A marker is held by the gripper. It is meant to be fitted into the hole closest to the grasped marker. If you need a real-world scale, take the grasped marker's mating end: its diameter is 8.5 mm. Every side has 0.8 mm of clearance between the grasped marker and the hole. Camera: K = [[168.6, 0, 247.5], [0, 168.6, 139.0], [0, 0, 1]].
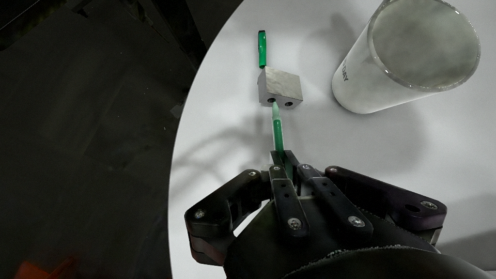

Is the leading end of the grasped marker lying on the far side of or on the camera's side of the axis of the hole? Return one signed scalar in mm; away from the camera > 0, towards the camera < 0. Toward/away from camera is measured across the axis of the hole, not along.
-2.9

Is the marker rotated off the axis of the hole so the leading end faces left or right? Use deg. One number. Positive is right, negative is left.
-0.5

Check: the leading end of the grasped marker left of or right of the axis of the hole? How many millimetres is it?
Right, 3.4 mm

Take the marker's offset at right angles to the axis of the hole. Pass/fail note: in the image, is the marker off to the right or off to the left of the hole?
Off to the right

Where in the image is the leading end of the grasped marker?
(274, 98)

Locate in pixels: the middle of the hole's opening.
(271, 100)

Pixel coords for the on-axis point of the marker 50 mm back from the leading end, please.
(278, 138)

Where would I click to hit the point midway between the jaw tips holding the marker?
(280, 159)

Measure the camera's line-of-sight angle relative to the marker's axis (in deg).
56.0°

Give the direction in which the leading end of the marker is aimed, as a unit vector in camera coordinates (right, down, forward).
[-0.03, -0.93, 0.36]

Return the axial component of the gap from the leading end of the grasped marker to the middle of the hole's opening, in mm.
0.1 mm

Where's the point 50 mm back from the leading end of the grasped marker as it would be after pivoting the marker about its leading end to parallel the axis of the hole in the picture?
(277, 138)

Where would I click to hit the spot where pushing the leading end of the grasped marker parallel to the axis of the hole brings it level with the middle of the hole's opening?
(274, 98)
